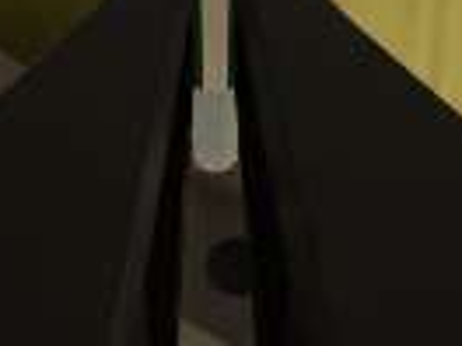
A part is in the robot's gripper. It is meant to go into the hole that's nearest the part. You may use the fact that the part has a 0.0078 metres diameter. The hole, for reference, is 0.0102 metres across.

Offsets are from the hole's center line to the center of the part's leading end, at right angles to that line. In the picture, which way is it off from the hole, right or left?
left
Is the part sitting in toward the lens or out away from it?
out
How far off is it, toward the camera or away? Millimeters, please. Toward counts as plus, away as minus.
-14 mm
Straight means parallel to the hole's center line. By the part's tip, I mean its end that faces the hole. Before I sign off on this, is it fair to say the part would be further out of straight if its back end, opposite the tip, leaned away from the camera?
Yes
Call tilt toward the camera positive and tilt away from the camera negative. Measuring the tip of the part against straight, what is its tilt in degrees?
+14°
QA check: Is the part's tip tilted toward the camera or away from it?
The tip is tilted 14° toward the camera.
